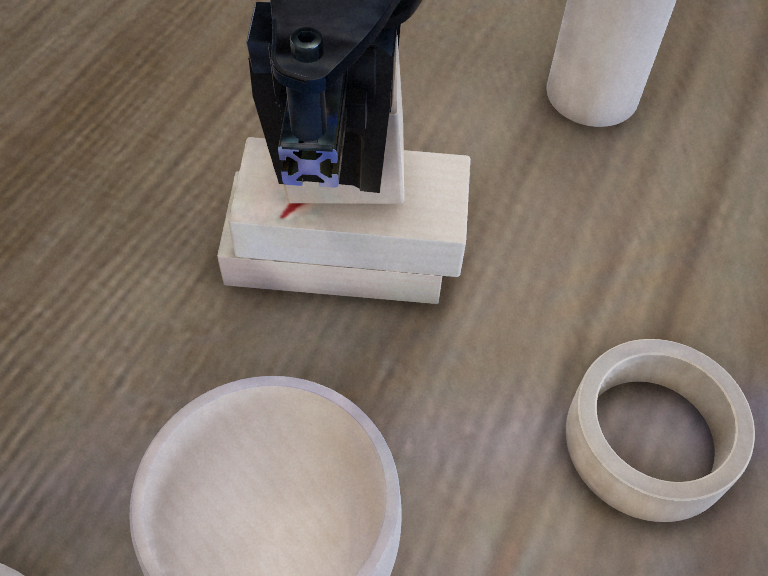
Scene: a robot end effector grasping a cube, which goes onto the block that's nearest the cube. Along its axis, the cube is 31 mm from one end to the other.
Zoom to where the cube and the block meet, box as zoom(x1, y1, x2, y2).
zoom(90, 0, 520, 430)
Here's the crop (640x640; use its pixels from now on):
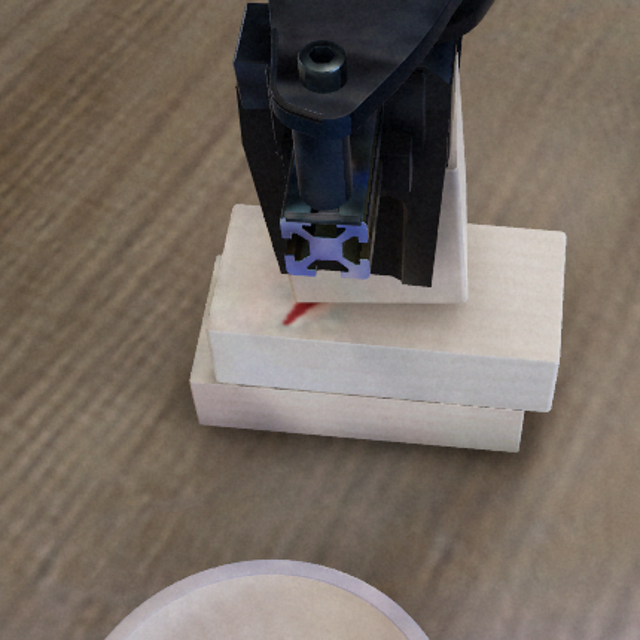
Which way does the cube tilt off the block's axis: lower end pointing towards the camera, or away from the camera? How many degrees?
0.5° towards
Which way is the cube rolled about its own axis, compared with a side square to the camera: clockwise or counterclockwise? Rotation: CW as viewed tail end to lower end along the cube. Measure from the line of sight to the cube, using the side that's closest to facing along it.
clockwise
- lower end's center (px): [382, 239]
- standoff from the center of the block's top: 3.5 mm
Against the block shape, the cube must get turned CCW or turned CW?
CW
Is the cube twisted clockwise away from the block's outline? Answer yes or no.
No
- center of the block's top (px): [390, 278]
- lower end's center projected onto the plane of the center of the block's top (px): [382, 253]
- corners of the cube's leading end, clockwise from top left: [303, 179], [471, 177], [466, 305], [287, 305]
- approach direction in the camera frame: [-0.03, 0.54, 0.84]
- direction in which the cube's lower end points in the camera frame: [0.06, 0.55, 0.84]
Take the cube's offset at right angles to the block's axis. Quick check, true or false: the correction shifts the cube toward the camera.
True
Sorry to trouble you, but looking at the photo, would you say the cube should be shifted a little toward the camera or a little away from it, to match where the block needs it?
toward
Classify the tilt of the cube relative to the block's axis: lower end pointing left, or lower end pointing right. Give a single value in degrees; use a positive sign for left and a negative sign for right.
-4.9
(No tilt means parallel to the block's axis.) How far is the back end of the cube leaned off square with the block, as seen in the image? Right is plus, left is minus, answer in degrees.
-4.9°
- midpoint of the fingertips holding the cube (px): [373, 188]
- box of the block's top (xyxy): [202, 200, 567, 363]
